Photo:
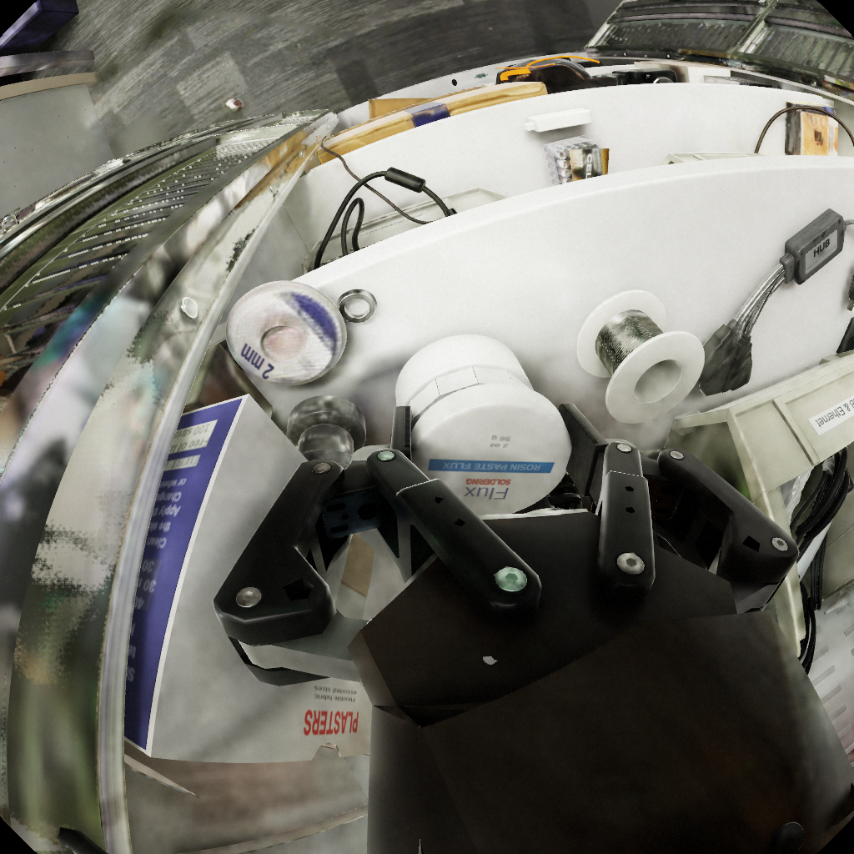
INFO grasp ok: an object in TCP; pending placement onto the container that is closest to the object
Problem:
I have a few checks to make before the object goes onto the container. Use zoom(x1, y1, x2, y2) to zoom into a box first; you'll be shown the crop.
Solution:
zoom(360, 270, 620, 530)
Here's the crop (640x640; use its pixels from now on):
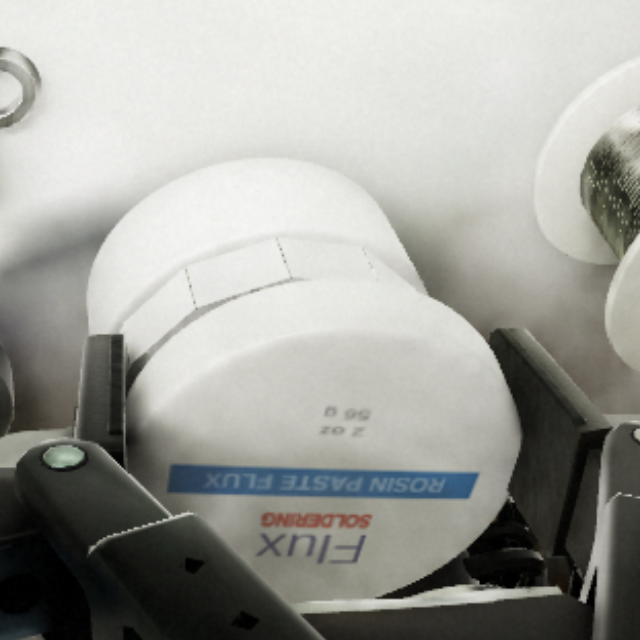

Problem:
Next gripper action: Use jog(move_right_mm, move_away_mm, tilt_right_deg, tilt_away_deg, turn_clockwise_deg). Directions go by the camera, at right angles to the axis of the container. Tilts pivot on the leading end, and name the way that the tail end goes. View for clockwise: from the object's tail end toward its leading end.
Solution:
jog(-3.6, 1.4, 4, 9, 0)
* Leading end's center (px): [314, 435]
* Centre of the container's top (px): [281, 403]
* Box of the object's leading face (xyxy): [117, 274, 502, 558]
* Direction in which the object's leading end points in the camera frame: [-0.04, -0.65, 0.76]
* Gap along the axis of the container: 9.5 mm
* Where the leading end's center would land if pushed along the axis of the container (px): [300, 392]
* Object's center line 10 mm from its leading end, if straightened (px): [329, 484]
